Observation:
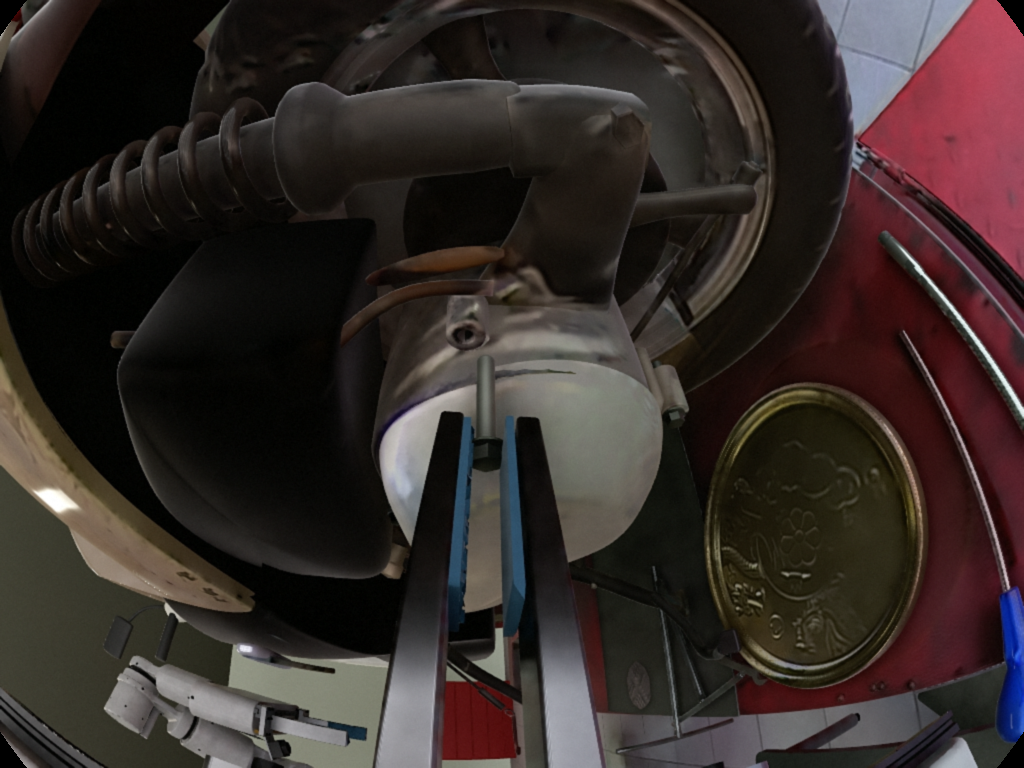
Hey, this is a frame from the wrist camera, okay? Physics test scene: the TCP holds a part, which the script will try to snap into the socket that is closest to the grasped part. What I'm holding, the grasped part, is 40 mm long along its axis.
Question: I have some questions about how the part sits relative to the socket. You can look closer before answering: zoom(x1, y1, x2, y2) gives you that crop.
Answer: zoom(400, 260, 580, 440)
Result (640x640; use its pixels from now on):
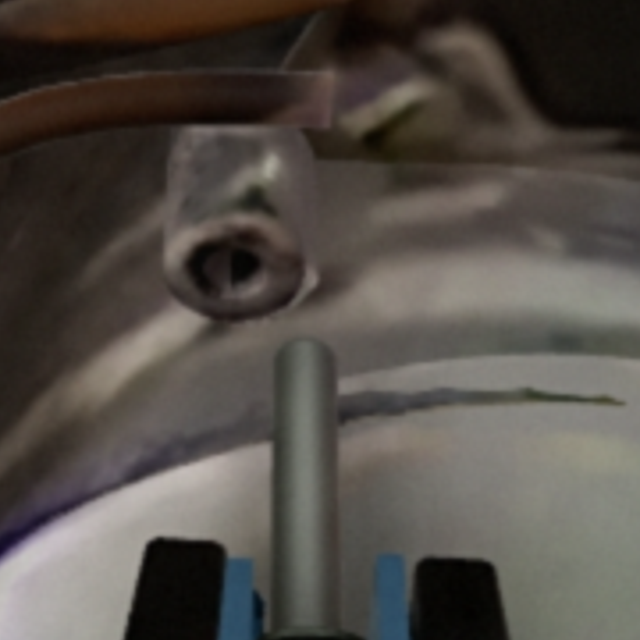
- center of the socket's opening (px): (233, 274)
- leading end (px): (305, 356)
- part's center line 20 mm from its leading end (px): (306, 526)
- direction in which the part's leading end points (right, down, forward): [-0.04, -0.77, 0.64]
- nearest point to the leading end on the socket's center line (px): (229, 386)
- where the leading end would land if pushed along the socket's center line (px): (303, 243)
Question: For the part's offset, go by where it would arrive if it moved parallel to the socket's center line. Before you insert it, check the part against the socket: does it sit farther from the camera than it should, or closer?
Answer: Closer
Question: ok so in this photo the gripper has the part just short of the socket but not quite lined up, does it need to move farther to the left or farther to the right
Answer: farther to the left
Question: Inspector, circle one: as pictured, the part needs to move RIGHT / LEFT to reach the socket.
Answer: Left
